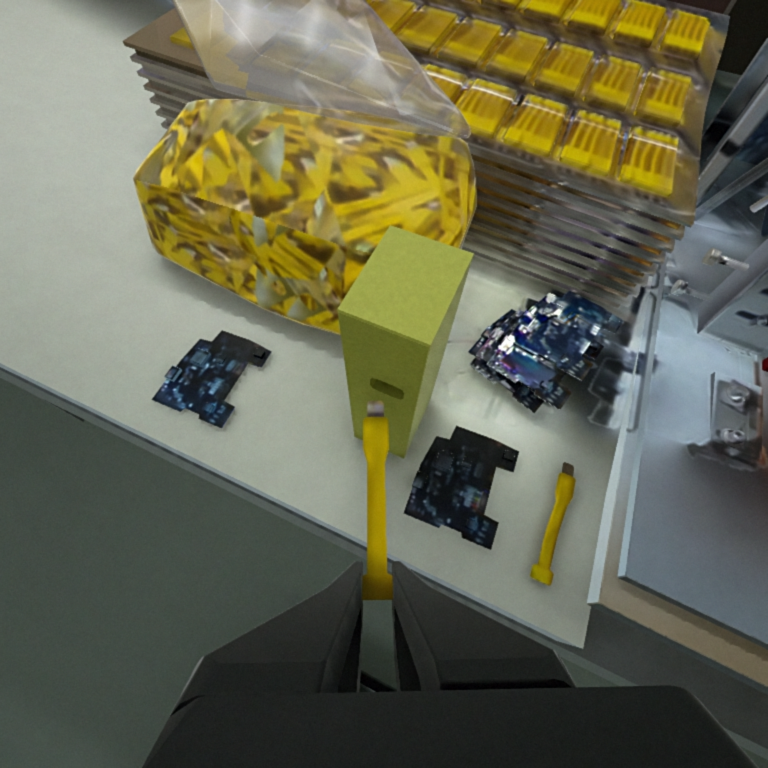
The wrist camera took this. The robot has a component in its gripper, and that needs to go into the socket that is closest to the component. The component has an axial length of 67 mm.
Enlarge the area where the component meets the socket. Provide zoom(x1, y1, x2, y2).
zoom(240, 330, 430, 520)
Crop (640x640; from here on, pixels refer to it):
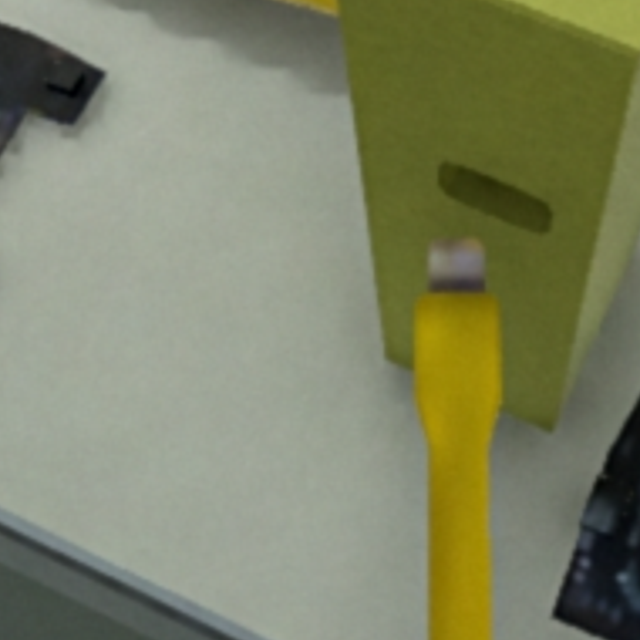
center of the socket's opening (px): (494, 198)
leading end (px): (456, 241)
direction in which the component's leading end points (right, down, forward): [-0.02, -0.89, 0.45]
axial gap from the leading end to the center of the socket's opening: 10 mm
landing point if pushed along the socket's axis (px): (492, 169)
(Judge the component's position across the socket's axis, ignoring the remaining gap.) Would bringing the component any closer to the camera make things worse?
Yes
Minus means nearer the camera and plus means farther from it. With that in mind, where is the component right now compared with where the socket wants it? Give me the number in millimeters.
-7 mm
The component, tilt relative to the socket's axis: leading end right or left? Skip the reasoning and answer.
left
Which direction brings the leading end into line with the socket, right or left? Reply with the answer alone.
right
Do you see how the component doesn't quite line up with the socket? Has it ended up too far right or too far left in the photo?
It's ended up too far left.
